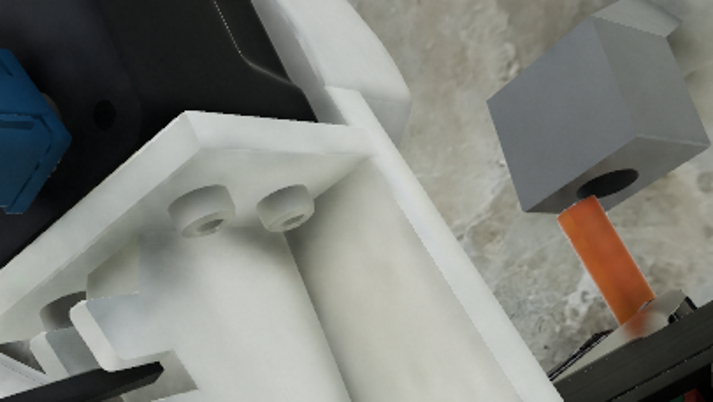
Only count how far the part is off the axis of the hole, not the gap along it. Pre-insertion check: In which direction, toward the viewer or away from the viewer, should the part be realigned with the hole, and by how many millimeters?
Away from the viewer, 6.8 mm

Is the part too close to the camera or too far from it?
Too close

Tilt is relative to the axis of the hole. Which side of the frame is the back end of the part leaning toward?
Right

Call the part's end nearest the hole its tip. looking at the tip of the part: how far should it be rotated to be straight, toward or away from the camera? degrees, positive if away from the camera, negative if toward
+14°

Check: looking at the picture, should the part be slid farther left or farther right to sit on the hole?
Farther right

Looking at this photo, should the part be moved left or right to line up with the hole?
It should be moved right.

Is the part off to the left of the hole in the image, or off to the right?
It's off to the left.
